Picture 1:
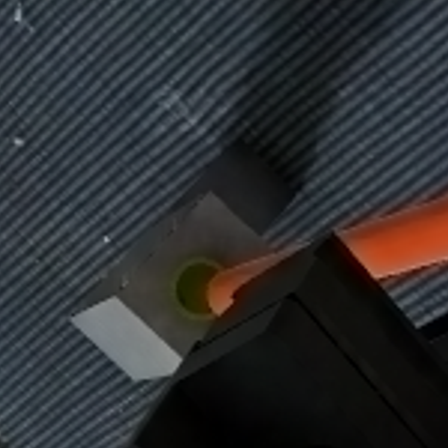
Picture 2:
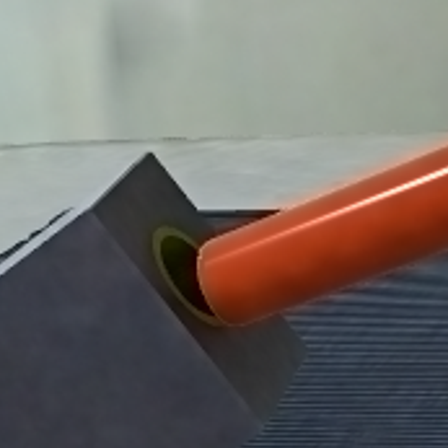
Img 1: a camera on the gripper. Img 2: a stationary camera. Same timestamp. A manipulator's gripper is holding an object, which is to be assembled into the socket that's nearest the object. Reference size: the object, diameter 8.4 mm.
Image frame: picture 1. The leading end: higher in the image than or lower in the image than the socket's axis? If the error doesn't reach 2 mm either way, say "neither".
neither
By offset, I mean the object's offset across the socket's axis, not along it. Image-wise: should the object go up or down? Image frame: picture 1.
Up
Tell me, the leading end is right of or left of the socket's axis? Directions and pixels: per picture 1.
Right
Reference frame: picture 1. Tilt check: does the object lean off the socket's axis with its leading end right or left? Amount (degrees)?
13° left
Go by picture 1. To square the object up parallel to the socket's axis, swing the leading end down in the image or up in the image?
Up
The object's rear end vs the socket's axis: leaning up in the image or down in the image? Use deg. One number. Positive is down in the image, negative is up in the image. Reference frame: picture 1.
-4
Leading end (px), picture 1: (228, 294)
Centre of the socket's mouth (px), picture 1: (201, 289)
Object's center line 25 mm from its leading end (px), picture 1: (294, 274)
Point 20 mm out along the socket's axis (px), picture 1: (224, 279)
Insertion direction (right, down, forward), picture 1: [-0.23, 0.26, 0.94]
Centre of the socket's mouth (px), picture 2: (193, 275)
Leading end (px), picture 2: (223, 284)
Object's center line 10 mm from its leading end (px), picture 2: (314, 249)
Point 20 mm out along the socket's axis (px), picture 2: (356, 157)
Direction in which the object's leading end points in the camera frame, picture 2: [-0.81, 0.31, 0.50]
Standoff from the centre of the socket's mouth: 4 mm
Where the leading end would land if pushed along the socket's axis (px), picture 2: (193, 305)
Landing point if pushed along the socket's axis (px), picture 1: (223, 296)
